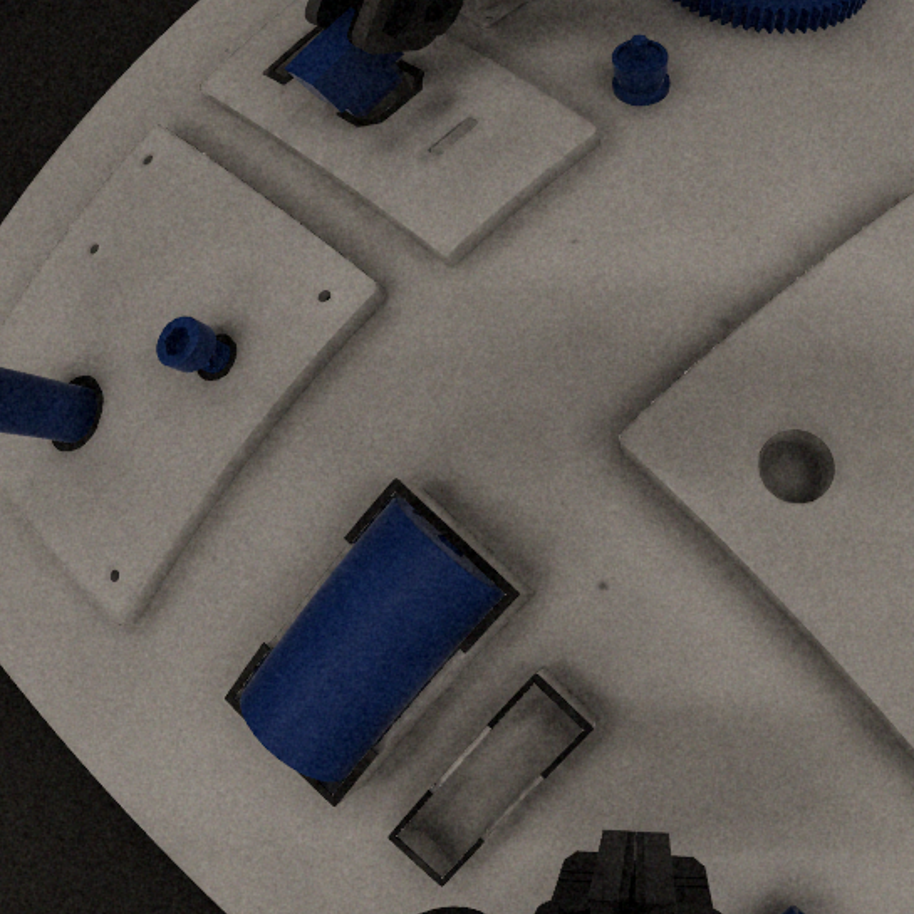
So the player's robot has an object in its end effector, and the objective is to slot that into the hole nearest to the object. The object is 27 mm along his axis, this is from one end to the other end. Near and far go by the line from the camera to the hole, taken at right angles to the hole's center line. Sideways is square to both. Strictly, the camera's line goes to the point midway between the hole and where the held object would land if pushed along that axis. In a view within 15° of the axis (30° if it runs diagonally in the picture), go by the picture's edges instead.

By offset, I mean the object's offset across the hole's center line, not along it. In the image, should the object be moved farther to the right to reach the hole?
Yes
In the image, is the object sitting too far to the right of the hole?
No
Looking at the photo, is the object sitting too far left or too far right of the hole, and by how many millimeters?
Too far left, 1.5 mm
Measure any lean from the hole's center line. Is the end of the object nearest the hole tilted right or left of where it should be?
right
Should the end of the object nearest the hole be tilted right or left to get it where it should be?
left
